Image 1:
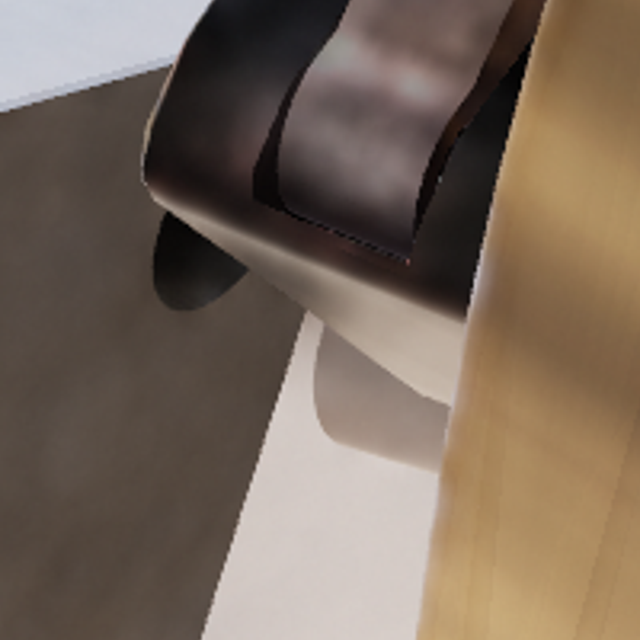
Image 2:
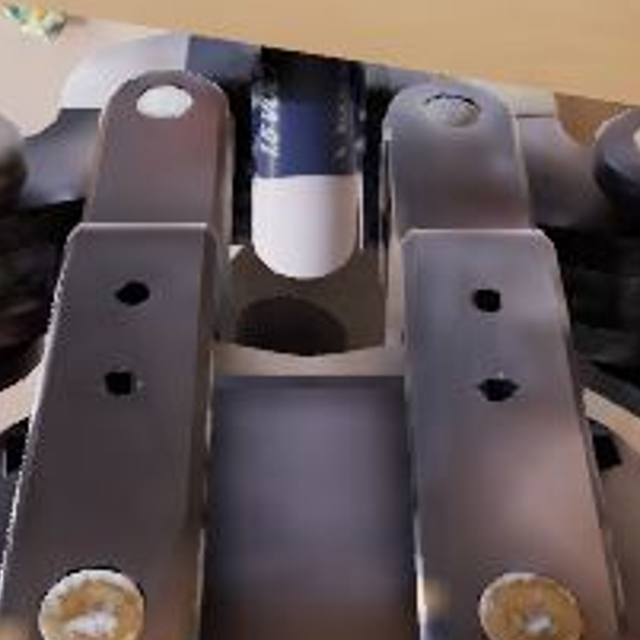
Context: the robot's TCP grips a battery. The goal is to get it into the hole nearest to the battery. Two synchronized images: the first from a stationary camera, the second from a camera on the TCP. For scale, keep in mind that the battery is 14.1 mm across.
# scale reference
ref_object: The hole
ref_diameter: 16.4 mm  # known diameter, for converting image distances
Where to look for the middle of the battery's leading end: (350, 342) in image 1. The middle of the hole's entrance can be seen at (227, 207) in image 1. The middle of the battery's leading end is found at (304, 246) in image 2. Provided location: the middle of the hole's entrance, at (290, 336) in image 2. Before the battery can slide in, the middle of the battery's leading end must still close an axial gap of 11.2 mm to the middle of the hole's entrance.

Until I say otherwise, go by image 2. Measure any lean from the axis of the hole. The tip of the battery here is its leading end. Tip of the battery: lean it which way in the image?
Left
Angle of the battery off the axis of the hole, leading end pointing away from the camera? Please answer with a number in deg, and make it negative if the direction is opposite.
10
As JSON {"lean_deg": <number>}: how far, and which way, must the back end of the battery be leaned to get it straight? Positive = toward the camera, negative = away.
{"lean_deg": -10}
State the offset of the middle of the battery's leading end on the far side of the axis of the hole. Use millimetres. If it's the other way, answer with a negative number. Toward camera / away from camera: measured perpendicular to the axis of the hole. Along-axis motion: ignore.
6.2
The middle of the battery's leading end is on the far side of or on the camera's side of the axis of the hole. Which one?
Far side
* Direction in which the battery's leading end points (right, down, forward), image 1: [-0.83, -0.26, 0.50]
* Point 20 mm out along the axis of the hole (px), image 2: (311, 225)
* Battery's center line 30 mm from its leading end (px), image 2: (306, 87)
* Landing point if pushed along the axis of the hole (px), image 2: (292, 306)
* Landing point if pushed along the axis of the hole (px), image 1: (227, 270)
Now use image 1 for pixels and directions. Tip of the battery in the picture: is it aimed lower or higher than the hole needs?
lower
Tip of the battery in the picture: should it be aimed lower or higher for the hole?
higher
